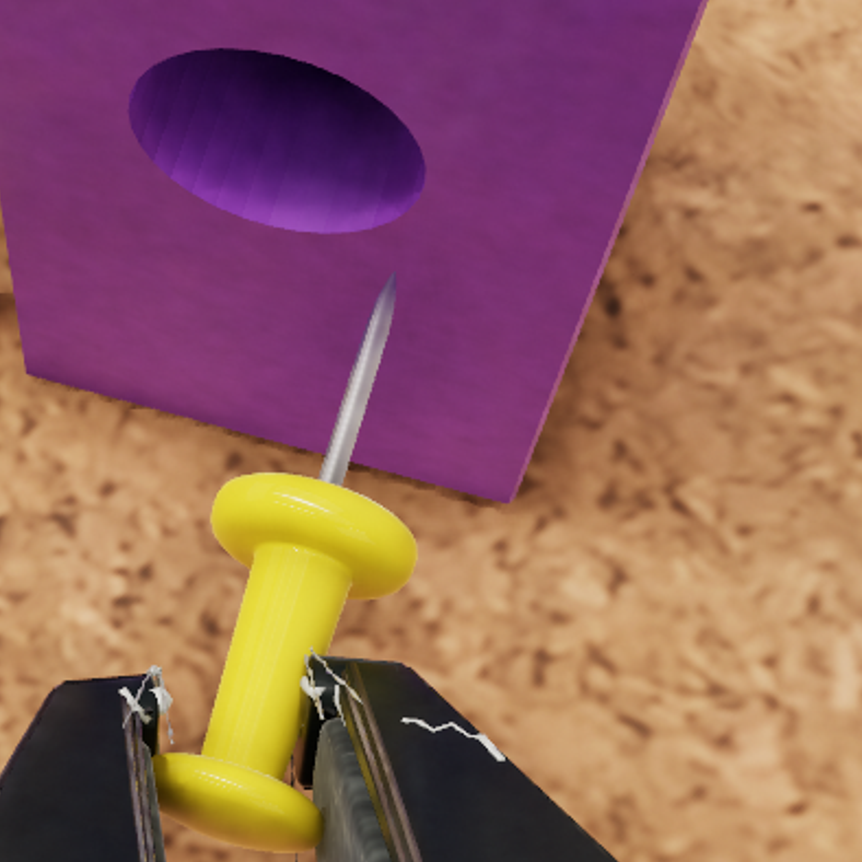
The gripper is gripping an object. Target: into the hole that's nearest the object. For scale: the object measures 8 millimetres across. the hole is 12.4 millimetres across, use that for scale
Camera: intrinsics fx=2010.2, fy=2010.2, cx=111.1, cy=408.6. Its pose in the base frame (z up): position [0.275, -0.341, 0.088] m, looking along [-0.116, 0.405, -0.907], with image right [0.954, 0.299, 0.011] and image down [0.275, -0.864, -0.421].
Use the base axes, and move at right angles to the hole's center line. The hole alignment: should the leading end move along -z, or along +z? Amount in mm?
+z, 1.9 mm

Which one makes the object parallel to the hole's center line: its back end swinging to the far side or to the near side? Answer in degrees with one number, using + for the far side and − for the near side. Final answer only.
-1

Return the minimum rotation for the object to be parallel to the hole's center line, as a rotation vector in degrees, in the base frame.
[-1, 0, 1]

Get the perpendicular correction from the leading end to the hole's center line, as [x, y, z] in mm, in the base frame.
[-6.0, 0.0, 1.9]

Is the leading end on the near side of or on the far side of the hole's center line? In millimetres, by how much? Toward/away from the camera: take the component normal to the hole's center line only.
Far side, 1.7 mm

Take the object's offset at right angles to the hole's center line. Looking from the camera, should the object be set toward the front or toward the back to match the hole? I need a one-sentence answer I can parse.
It should be set toward the front.

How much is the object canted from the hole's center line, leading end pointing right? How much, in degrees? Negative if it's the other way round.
1

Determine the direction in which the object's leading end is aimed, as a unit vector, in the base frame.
[0.02, 1.00, 0.01]

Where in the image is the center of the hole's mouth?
(274, 146)

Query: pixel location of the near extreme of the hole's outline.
(295, 58)

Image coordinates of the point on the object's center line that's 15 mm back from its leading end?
(291, 606)

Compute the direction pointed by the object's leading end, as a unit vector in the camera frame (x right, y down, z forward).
[0.31, -0.86, 0.39]

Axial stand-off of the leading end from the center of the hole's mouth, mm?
3.0 mm

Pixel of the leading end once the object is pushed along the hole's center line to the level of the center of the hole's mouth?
(412, 209)

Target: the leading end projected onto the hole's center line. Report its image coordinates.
(254, 207)
